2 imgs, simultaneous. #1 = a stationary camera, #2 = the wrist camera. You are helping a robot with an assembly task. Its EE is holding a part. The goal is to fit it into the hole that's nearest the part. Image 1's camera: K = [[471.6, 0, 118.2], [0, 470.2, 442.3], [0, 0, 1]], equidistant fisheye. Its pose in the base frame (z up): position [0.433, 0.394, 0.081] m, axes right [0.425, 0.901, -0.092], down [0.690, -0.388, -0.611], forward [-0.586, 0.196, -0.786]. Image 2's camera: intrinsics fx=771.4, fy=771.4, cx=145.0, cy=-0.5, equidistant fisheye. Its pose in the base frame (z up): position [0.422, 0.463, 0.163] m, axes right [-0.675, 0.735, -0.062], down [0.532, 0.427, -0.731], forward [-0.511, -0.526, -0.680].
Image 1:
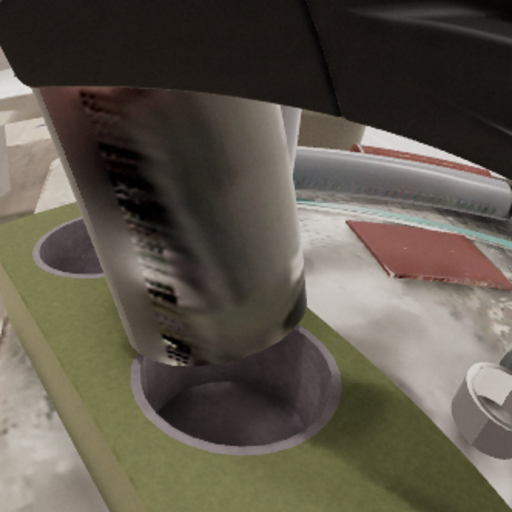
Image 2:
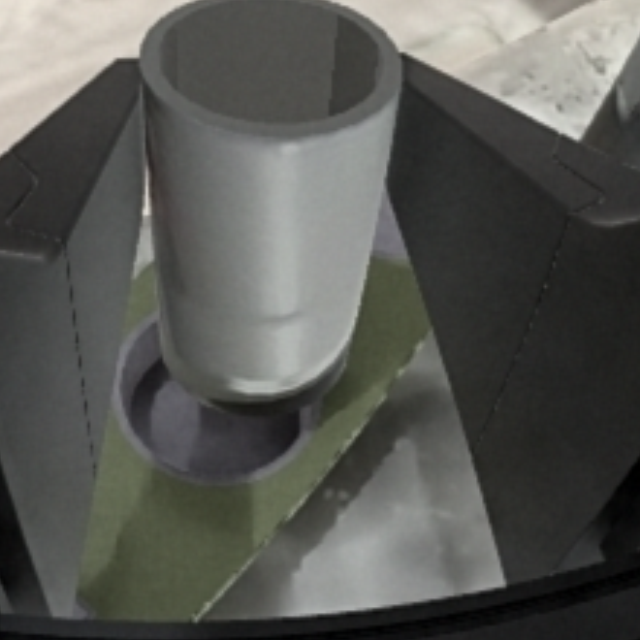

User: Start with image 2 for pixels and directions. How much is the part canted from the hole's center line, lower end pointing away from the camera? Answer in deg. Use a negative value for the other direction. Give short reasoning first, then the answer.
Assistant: Lower end at (253, 339)
50 mm back along its center line: (267, 128)
If it were straight, that would be at (274, 193)
The difference has a component of 69.8 px away from the camera
At about 6.16 px/mm, that's 69.8 / 6.16 = 11.3 mm
Its tail end leans asin(11.3 / 50) = 13° that way, so its lower end points toward the camera
Answer: -13

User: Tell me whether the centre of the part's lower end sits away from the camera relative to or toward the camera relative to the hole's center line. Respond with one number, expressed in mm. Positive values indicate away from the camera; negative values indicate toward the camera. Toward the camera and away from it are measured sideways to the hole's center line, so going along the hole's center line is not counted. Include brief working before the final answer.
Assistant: Image 2: lower end at (253, 339), hole at (216, 387)
Image 1: lower end at (215, 308), hole at (238, 369)
Let g be the gap along the axis, d the offset away from image 2's camera, and s the offset to the right in image 2
s ≈ 5.8 mm
In image 2 it looks 9.0 mm out along the axis: 0.31 g + 0.95 d - 0.06 s = 9.0
In image 1 it looks 10.8 mm out along the axis: 0.73 g + 0.19 d + 0.65 s = 10.8
Solving: g = 7.7 mm, d = 7.3 mm
Answer: 7.3

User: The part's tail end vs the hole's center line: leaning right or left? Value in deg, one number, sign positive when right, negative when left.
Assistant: -2

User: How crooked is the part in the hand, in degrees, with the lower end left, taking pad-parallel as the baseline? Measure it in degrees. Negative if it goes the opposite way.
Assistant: -2
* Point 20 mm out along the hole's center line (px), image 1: (248, 276)
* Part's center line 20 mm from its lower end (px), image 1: (191, 208)
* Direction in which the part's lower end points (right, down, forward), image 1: [0.30, 0.65, 0.69]
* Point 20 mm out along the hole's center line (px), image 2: (218, 349)
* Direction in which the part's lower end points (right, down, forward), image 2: [0.06, 0.87, 0.49]
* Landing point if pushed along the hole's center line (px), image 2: (251, 354)
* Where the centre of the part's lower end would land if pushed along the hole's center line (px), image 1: (213, 339)

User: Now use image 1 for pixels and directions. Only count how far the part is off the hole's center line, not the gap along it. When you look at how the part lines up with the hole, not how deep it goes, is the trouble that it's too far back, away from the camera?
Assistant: Yes

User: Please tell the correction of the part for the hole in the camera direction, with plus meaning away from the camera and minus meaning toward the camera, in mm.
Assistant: -7.8 mm

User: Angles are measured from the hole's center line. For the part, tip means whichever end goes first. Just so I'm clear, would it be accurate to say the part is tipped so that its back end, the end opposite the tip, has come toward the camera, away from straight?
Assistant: No

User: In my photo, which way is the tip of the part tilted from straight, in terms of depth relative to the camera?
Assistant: Toward the camera
